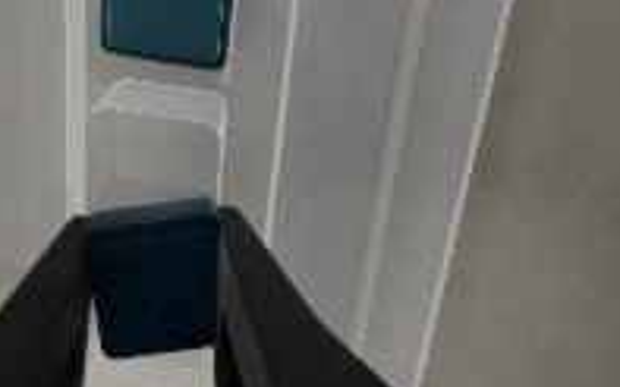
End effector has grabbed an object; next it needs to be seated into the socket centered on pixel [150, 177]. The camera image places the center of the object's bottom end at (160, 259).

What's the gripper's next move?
Swing the object's rear end 9° left and 17° farther from the camera, pivoting on its leading end. Turn it 12° clockwise, as seen from its rear end. Shift the object 0.6 cm left and 0.8 cm closer to the camera. Then push it straight in.
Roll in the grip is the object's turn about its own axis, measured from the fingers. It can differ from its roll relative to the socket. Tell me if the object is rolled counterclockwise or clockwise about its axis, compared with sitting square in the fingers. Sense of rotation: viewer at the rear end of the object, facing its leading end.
Counterclockwise
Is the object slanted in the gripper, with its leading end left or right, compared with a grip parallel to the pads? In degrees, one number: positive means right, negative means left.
-1
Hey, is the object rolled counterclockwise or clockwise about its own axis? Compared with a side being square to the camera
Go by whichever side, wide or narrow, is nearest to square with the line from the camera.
Counterclockwise
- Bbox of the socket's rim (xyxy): [85, 104, 224, 247]
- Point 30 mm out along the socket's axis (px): (93, 317)
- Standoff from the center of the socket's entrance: 0.7 cm
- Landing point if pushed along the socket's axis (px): (170, 229)
